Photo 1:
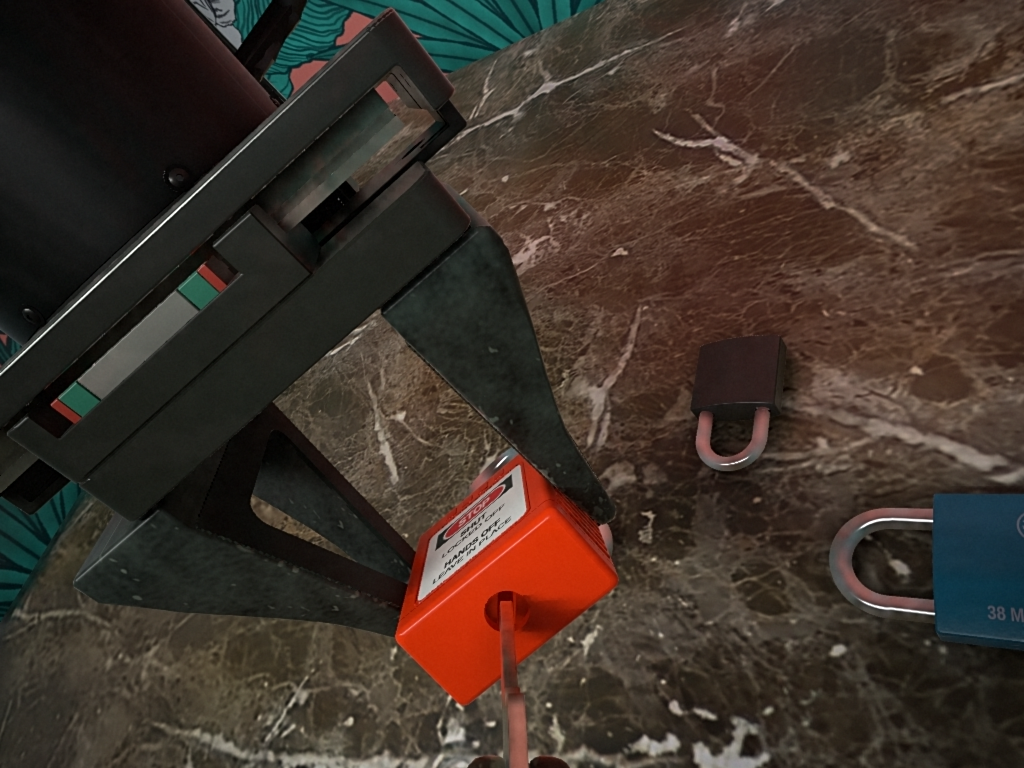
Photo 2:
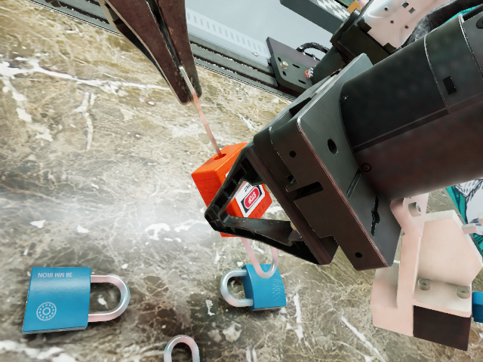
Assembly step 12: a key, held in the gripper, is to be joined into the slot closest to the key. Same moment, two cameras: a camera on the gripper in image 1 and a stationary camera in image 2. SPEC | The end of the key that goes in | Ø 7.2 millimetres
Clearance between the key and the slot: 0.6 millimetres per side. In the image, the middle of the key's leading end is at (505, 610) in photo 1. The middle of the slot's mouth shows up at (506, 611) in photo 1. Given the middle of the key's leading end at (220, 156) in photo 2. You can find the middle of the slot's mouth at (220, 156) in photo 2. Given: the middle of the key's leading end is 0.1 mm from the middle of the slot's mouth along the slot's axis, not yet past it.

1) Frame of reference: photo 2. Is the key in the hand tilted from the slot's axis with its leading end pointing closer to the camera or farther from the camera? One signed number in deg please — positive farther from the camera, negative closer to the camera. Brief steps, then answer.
If it were straight, the key would be seen about 75° from end-on
It's seen about 77° from end-on
Its back end leans 77 - 75 = 2° farther from the camera, so its leading end points closer to the camera
So: -2
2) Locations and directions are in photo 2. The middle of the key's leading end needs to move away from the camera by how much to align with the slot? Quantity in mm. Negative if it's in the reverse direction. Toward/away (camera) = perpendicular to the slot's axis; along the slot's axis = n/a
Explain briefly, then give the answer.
Photo 2: leading end at (220, 156), slot at (220, 156)
Photo 1: leading end at (505, 610), slot at (506, 611)
Let g be the gap along the axis, d the offset away from photo 2's camera, and s the offset to the right in photo 2
s ≈ 0.3 mm
In photo 2 it looks 0.0 mm out along the axis: 0.97 g + 0.25 d = 0.0
In photo 1 it looks -0.2 mm out along the axis: 0.49 g + 0.86 d - 0.15 s = -0.2
Solving: g = 0.1 mm, d = -0.2 mm
So: 0.2
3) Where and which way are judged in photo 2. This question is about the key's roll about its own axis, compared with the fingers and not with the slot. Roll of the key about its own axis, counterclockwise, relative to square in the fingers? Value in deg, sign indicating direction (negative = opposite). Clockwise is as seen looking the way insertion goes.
0
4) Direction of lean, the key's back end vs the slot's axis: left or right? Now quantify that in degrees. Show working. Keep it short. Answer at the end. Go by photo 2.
Leading end at (220, 156)
50 mm back along its center line: (183, 76)
If it were straight, that would be at (183, 76)
The difference has a component of 0.8 px left
At about 1.81 px/mm, that's 0.8 / 1.81 = 0.4 mm
Its back end leans asin(0.4 / 50) = 0° that way
So: 0°
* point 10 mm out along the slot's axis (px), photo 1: (508, 641)
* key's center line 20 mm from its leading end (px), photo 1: (509, 680)
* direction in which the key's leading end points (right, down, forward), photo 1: [-0.04, -0.22, 0.97]
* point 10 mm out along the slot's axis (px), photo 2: (213, 141)
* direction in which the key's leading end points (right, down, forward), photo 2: [0.39, 0.87, 0.31]
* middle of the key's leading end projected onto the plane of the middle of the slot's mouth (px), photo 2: (220, 156)
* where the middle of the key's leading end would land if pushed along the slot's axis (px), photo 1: (505, 610)
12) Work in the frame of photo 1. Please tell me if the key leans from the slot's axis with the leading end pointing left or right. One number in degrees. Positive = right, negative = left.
0
